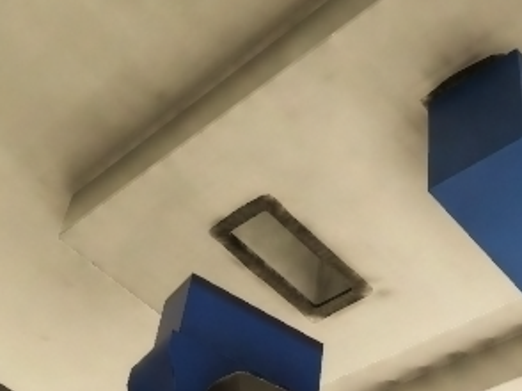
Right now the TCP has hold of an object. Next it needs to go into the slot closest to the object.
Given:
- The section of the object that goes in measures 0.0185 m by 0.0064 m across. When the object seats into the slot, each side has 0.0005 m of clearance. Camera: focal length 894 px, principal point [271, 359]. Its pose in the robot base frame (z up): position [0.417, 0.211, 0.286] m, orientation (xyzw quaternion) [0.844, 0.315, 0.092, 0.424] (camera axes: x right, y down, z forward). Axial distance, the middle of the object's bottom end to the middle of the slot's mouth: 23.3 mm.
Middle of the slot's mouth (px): [292, 262]
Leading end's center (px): [245, 322]
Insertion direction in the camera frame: [0.11, -0.77, 0.62]
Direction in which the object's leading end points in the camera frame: [0.11, -0.79, 0.61]
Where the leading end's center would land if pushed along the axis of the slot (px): [268, 192]
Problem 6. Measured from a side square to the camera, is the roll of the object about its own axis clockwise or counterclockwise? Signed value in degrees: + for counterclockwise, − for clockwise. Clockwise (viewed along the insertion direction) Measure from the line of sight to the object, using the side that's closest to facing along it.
-28
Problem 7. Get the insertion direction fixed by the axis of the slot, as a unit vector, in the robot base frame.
[0.00, 0.00, -1.00]
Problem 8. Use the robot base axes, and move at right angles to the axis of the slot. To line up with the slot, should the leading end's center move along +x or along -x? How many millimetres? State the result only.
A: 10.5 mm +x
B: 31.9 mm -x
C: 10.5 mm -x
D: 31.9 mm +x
A
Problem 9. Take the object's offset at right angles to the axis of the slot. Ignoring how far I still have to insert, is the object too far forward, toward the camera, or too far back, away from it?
It's too far forward.
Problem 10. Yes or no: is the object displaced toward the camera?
Yes
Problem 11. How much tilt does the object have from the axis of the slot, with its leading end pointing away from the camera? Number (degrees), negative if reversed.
-1
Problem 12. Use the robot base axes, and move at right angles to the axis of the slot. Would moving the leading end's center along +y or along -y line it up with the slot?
-y
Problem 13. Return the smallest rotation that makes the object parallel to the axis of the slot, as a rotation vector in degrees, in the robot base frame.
[-1, -1, 0]
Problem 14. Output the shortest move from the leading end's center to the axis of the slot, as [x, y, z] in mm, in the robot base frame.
[10.5, -8.0, 0.0]
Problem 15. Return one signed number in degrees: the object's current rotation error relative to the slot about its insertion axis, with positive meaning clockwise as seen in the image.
-12
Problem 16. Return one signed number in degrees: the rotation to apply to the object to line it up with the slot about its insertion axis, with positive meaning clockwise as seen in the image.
12
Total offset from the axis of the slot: 13.2 mm
